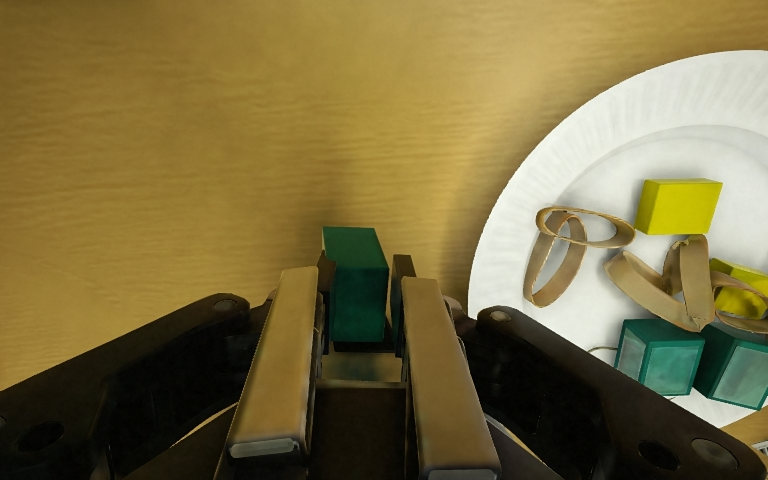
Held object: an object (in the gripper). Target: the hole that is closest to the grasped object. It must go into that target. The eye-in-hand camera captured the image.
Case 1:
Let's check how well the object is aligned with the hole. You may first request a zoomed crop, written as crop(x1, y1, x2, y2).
crop(270, 230, 470, 430)
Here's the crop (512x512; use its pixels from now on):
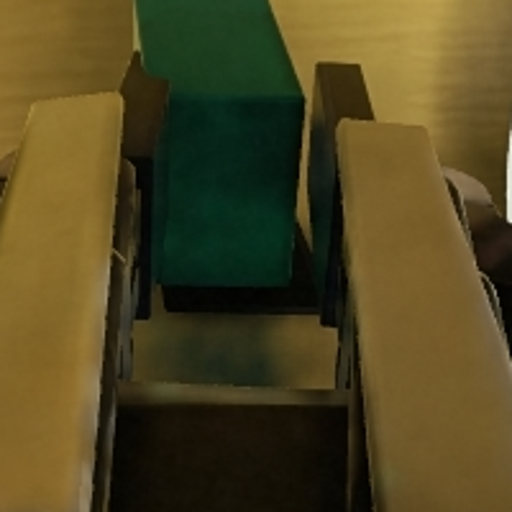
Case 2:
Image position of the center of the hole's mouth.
(233, 248)
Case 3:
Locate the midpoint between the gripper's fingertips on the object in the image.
(247, 119)
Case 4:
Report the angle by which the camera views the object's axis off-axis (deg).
49°
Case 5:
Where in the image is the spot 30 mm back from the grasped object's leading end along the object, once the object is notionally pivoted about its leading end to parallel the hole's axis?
(209, 50)
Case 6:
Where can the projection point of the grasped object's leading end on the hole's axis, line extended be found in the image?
(233, 219)
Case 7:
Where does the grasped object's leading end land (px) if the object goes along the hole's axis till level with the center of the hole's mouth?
(206, 249)
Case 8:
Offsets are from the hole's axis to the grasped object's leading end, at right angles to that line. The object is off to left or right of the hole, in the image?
Left
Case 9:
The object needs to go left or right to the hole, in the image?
Right
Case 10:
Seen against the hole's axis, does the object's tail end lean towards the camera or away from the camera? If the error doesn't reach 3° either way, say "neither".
Towards
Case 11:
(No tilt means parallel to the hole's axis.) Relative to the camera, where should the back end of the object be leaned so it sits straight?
Away from the camera
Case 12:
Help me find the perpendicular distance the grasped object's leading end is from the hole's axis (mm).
5 mm
